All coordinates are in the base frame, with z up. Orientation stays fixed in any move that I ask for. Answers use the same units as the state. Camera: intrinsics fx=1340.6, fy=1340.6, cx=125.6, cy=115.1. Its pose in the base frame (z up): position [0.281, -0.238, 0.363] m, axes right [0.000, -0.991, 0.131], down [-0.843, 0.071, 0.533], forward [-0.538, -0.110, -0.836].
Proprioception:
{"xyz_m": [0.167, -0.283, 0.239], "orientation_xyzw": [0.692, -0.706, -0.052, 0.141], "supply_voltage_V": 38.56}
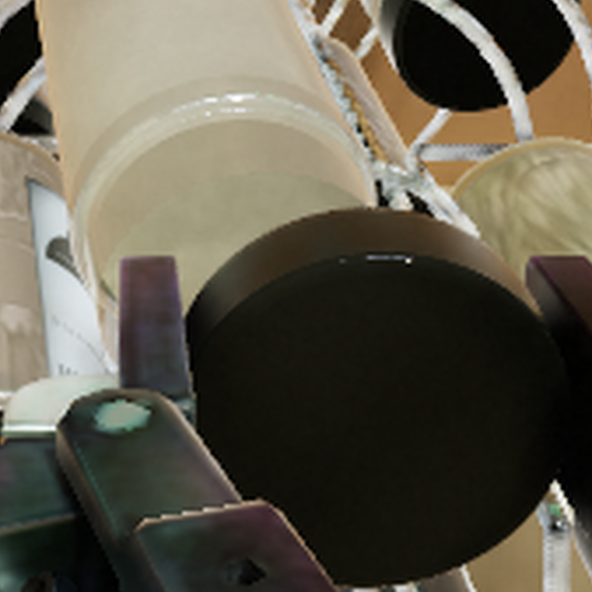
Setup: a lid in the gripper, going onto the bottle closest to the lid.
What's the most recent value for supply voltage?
38.56 V
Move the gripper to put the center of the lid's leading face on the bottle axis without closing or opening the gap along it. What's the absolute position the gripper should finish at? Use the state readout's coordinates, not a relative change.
[0.168, -0.272, 0.239]
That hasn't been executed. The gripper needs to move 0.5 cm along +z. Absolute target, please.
[0.167, -0.283, 0.244]
